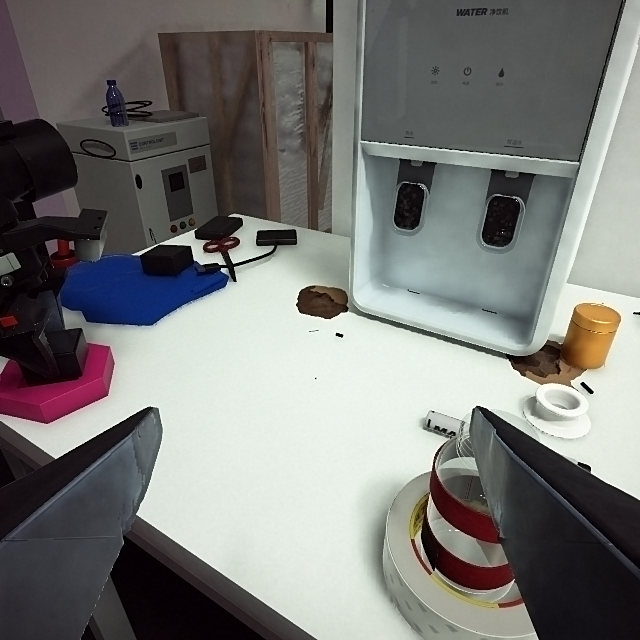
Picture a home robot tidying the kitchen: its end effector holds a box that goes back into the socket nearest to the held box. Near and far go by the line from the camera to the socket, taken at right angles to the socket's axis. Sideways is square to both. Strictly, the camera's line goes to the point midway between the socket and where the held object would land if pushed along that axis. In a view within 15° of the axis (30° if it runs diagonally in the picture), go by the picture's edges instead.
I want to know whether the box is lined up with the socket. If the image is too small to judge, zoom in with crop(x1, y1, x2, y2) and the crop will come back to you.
crop(0, 300, 140, 440)
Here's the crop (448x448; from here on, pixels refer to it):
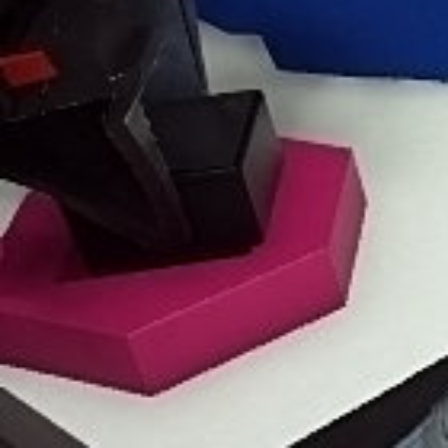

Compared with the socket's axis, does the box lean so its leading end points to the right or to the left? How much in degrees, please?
0 degrees

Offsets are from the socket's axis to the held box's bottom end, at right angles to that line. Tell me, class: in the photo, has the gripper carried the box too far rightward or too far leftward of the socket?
It has carried it too far rightward.

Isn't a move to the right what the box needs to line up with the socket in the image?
No
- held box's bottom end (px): x=191, y=216
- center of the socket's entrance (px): x=172, y=219
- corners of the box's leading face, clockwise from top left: x=122, y=186, x=286, y=162, x=264, y=247, x=85, y=275
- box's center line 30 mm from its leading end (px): x=163, y=137
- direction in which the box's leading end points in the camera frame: [0.00, 0.86, 0.51]
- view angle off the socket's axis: 59 degrees
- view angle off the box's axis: 59 degrees
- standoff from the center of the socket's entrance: 0.5 mm
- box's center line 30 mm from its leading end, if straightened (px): x=163, y=137
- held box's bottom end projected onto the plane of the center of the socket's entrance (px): x=192, y=217
